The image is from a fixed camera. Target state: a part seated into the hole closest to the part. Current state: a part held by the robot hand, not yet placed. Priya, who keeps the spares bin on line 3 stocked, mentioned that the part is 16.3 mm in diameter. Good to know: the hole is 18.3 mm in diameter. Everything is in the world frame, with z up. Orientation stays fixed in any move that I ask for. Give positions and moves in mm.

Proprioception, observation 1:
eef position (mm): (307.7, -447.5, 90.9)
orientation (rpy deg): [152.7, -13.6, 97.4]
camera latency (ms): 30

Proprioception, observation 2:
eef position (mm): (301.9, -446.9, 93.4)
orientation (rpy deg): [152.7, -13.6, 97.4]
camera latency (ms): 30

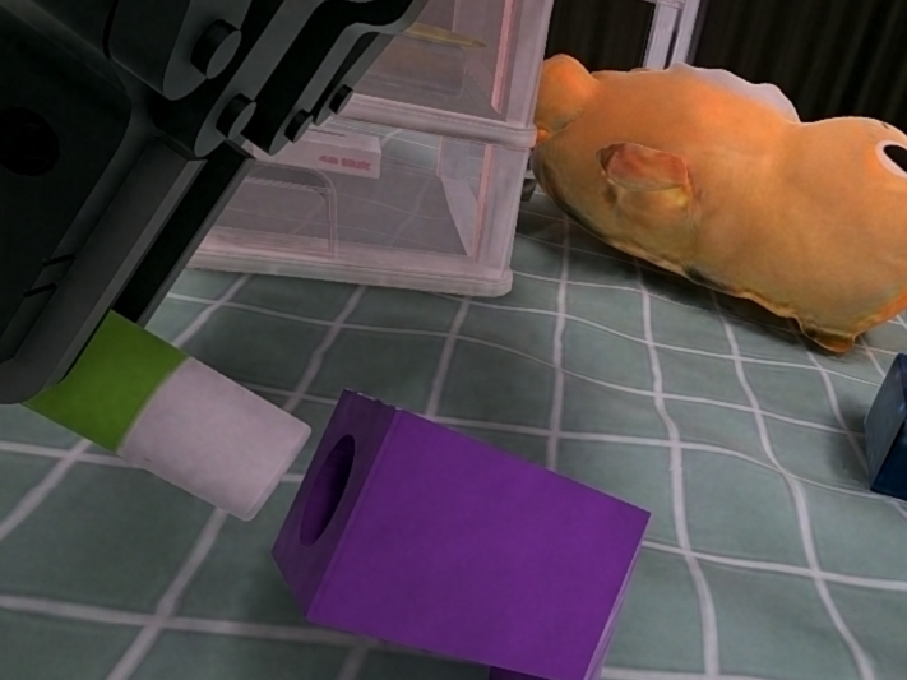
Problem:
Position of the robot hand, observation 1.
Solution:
(307.7, -447.5, 90.9)

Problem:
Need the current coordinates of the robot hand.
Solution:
(301.9, -446.9, 93.4)
